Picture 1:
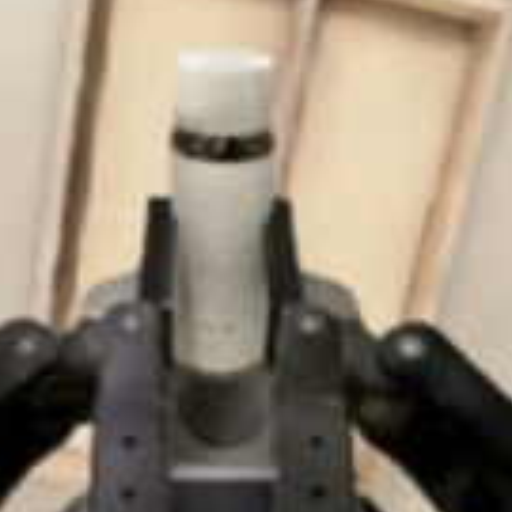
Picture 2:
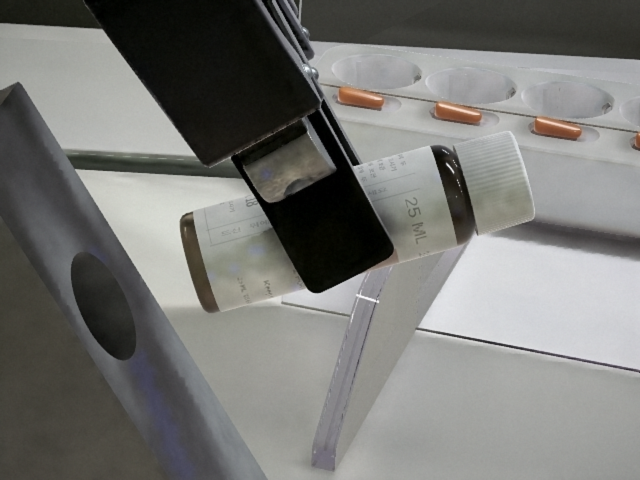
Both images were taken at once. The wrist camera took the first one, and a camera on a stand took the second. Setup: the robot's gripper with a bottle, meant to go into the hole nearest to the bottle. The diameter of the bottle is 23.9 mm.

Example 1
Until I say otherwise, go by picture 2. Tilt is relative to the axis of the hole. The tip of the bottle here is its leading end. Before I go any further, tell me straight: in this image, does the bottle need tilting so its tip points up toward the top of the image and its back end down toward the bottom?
No
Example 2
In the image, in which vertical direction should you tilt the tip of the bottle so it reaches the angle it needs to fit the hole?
Down
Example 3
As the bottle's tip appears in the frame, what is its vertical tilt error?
Tip tilted up
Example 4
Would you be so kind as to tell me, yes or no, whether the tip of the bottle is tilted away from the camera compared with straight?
No
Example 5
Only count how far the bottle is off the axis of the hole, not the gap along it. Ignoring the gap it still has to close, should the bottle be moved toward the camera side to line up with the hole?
Yes
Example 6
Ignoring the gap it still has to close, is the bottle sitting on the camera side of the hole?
No
